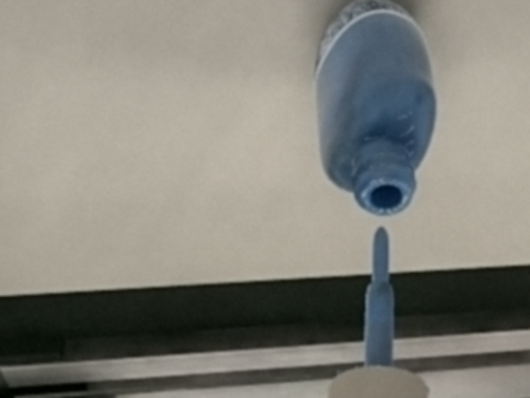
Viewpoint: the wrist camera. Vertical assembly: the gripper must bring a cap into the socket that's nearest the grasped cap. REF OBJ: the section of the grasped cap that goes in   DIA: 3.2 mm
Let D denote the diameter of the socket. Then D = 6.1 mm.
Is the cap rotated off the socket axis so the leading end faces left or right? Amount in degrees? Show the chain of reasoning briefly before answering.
Leading end at (381, 228)
30 mm back along its center line: (378, 368)
If it were straight, that would be at (397, 354)
The difference has a component of 20.2 px left
At about 5.99 px/mm, that's 20.2 / 5.99 = 3.4 mm
Its tail end leans asin(3.4 / 30) = 7° that way, so its leading end points right
Answer: right, 7 degrees
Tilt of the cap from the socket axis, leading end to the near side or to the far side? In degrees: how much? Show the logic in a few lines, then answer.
If it were straight, the cap would be seen about 44° from end-on
It's seen about 52° from end-on
Its tail end leans 52 - 44 = 8° to the far side, so its leading end points to the near side
Answer: near side, 8 degrees
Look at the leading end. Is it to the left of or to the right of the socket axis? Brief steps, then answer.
Leading end at (381, 228), socket at (386, 197)
Gap along the axis ≈ 11.4 mm
Pushed straight in, it lands at (376, 187)
Its miss has a component of 8.7 px left
Scale that way ≈ 5.11 px/mm
Offset = 8.7 / 5.11 = 1.7 mm
Answer: left
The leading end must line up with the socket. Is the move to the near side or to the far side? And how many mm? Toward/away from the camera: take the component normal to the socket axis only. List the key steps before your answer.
Leading end at (381, 228), socket at (386, 197)
Gap along the axis ≈ 11.4 mm
Pushed straight in, it lands at (376, 187)
Its miss has a component of 10.7 px to the near side
Scale that way ≈ 3.81 px/mm
Offset = 10.7 / 3.81 = 2.8 mm
Answer: far side, 2.8 mm
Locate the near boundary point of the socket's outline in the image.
(384, 185)
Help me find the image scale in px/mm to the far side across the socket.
3.8
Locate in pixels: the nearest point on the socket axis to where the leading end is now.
(391, 237)
